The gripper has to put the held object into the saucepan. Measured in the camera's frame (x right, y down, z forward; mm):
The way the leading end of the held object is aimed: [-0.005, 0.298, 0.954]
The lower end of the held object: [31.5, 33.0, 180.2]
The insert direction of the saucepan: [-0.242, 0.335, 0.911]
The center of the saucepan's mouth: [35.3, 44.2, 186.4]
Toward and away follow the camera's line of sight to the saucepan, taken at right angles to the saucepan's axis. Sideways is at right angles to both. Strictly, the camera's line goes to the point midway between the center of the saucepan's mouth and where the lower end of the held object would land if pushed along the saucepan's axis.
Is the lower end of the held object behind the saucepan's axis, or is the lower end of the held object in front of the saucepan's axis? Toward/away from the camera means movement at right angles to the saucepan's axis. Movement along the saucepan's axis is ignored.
in front

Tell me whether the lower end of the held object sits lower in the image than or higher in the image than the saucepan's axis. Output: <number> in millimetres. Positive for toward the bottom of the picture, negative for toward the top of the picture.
-9.9

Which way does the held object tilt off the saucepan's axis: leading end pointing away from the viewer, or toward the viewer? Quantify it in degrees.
away, 14 degrees
